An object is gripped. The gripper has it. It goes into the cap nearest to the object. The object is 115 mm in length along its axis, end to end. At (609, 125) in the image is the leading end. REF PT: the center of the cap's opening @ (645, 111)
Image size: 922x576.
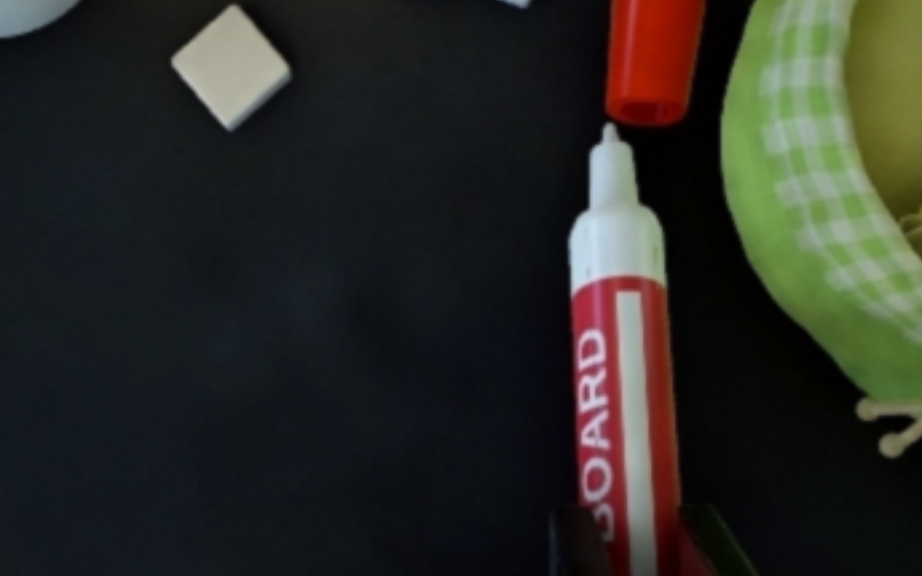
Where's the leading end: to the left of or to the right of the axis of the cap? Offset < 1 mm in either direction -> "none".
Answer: left

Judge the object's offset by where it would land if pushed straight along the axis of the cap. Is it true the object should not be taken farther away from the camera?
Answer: No

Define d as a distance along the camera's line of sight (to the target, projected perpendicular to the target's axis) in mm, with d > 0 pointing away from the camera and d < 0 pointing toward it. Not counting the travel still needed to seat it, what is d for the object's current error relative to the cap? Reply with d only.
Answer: -3

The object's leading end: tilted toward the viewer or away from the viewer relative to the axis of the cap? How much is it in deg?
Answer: away, 16°
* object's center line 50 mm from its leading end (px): (622, 355)
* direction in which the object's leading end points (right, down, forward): [-0.01, -0.97, 0.24]
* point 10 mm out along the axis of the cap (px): (639, 161)
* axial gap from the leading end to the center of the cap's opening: 5 mm
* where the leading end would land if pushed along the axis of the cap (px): (612, 102)
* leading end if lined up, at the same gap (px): (643, 134)
